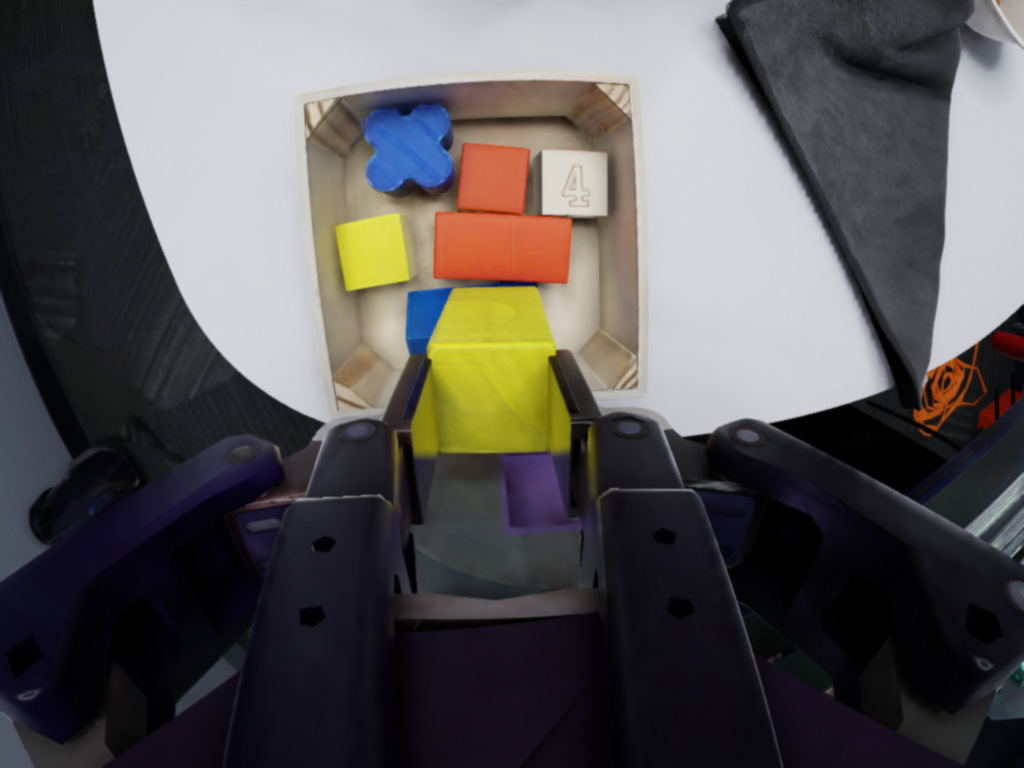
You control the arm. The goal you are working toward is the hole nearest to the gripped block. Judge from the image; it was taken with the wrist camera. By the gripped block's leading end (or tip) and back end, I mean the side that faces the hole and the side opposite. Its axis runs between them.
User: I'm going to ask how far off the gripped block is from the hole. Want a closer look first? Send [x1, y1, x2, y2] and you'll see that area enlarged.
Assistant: [240, 320, 680, 760]
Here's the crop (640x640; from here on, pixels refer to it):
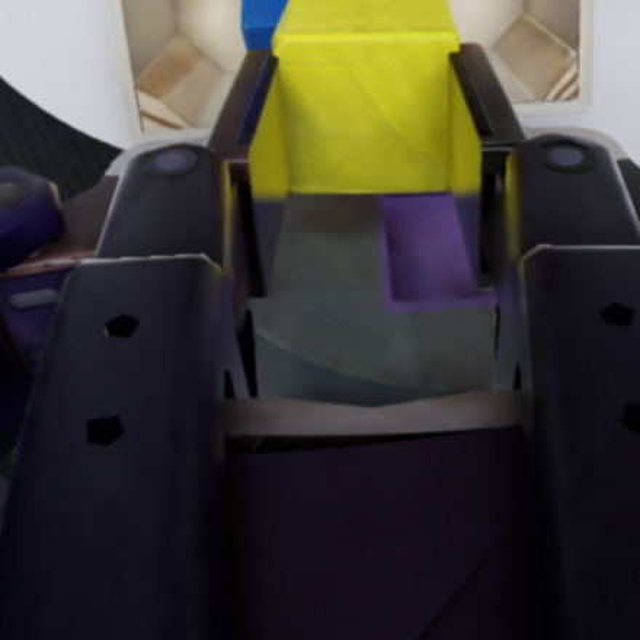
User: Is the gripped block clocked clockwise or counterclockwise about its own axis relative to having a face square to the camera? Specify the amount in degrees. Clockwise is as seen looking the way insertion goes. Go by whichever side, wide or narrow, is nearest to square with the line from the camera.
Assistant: Clockwise, 1 deg
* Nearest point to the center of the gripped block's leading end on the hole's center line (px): [460, 111]
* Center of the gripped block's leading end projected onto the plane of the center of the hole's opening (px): [374, 229]
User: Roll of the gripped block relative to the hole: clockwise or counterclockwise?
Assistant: Clockwise
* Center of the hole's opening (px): [457, 218]
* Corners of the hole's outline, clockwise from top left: [378, 164], [502, 159], [566, 290], [392, 302]
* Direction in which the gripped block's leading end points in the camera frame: [0.01, 0.91, 0.41]
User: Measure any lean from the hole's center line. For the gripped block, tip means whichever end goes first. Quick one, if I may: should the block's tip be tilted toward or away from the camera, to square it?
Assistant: Toward
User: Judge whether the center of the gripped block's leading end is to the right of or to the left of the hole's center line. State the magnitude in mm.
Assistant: Left, 18.7 mm
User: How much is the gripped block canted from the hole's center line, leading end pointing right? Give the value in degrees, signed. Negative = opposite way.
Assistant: -1
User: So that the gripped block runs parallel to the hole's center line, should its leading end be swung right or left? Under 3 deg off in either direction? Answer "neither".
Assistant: neither
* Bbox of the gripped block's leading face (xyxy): [284, 66, 455, 197]
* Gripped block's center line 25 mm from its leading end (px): [369, 3]
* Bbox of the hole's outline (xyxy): [378, 159, 566, 302]
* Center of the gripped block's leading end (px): [371, 120]
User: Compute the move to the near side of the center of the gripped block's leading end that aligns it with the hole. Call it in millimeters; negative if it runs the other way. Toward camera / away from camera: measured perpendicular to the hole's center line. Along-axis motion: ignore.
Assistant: -5.3
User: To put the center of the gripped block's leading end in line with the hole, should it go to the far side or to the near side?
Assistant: Far side
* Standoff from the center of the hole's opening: 25.8 mm
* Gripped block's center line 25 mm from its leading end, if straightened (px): [368, 0]
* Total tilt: 6 deg
